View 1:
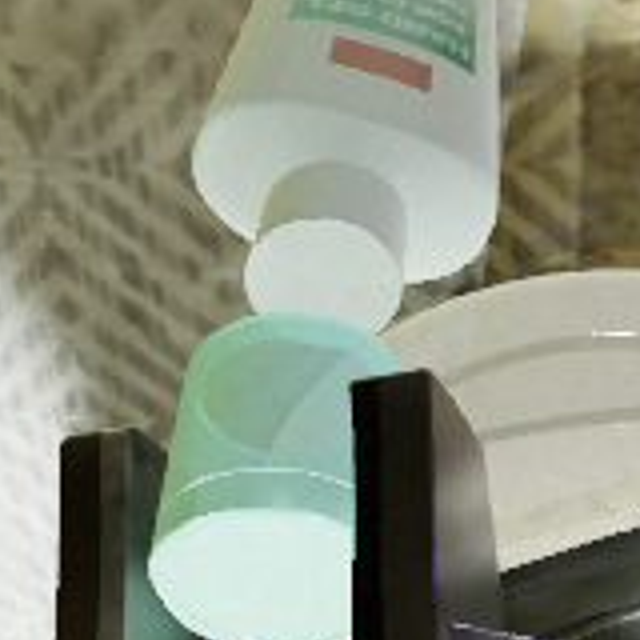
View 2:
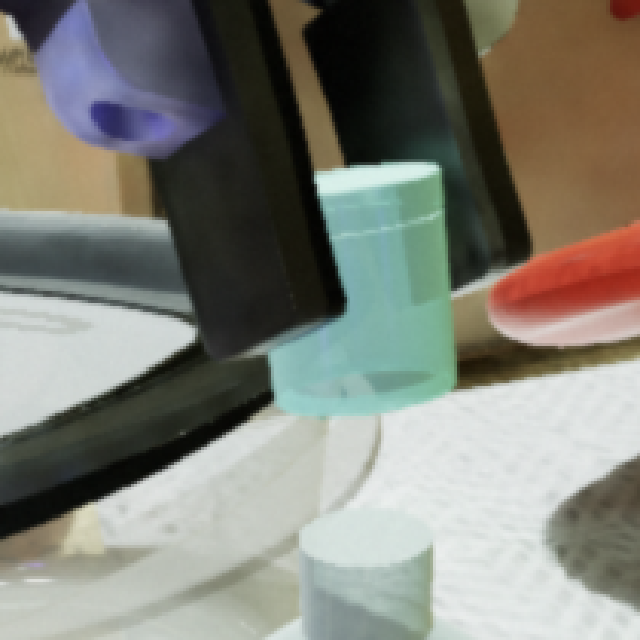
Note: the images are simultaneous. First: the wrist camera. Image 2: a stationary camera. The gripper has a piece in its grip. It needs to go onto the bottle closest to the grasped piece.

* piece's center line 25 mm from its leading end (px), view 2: x=343, y=182
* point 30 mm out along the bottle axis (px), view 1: x=288, y=457
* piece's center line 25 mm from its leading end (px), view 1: x=276, y=584
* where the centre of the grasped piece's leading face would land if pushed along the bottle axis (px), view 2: x=368, y=536
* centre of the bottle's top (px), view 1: x=323, y=284
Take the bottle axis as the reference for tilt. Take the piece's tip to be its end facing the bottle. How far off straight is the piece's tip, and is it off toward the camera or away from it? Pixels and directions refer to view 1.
7°, toward the camera
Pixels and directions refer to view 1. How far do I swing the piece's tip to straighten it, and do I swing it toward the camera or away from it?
7°, away from the camera
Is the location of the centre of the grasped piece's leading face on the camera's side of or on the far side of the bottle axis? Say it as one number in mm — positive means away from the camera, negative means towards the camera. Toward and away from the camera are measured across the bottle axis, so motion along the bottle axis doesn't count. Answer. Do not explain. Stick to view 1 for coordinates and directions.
0.0
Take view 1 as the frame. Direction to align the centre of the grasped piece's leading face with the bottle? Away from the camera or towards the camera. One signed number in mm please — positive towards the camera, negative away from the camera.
0.0
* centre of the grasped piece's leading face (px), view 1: x=297, y=389
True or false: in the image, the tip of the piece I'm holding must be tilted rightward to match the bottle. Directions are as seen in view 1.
True
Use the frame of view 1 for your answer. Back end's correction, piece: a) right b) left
b
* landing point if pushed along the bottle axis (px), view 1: x=318, y=283
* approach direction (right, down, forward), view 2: [0.05, 0.87, 0.49]
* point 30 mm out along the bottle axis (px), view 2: x=360, y=308
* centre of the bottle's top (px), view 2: x=365, y=536
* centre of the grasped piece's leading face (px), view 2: x=366, y=393
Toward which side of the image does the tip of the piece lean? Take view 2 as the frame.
Right
